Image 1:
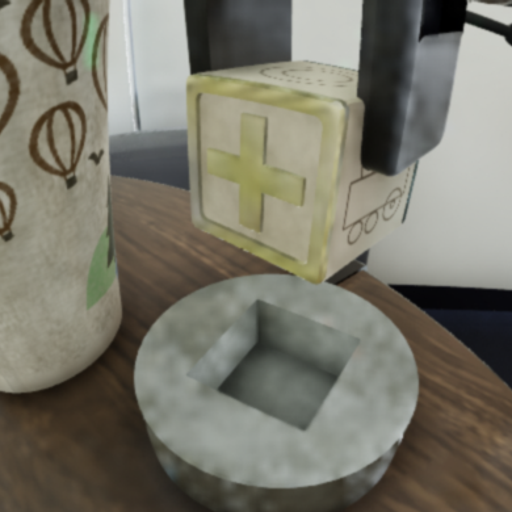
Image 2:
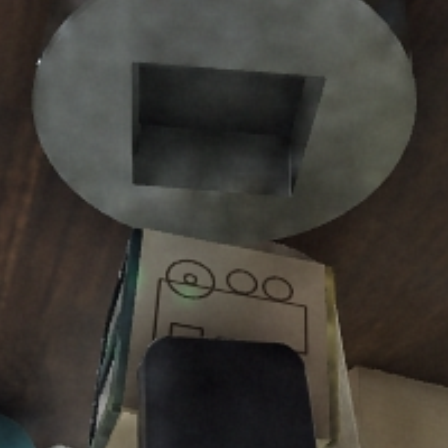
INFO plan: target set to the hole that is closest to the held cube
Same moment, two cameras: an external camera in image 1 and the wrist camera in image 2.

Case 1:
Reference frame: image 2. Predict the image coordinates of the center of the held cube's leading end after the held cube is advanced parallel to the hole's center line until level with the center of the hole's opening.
(218, 123)
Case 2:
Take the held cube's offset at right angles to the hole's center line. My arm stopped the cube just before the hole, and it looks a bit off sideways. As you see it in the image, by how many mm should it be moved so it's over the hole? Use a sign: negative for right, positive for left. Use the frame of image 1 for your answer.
+3 mm
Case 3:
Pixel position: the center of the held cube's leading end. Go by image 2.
(209, 294)
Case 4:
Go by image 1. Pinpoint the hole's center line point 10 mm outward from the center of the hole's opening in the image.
(279, 326)
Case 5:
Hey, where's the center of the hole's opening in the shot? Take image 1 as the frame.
(277, 356)
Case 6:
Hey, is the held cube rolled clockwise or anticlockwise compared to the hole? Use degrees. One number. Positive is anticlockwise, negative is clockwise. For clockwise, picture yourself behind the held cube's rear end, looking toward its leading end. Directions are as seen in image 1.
-10
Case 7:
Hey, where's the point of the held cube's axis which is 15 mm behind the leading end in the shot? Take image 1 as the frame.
(309, 150)
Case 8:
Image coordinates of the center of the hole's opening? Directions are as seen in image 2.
(219, 136)
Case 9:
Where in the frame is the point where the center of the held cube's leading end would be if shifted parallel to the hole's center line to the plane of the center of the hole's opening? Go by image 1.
(290, 359)
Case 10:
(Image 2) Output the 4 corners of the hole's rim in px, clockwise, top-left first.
(131, 61), (327, 77), (291, 197), (132, 184)
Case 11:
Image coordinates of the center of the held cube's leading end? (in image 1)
(302, 223)
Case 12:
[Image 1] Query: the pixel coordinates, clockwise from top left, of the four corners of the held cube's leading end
(190, 226), (291, 180), (404, 225), (318, 288)
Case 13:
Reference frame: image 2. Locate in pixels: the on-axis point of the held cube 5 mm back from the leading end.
(208, 320)
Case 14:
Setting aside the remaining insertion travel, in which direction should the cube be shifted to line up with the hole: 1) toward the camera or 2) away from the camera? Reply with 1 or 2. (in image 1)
2
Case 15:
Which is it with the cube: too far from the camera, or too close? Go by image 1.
Too close to the camera, 1 mm.
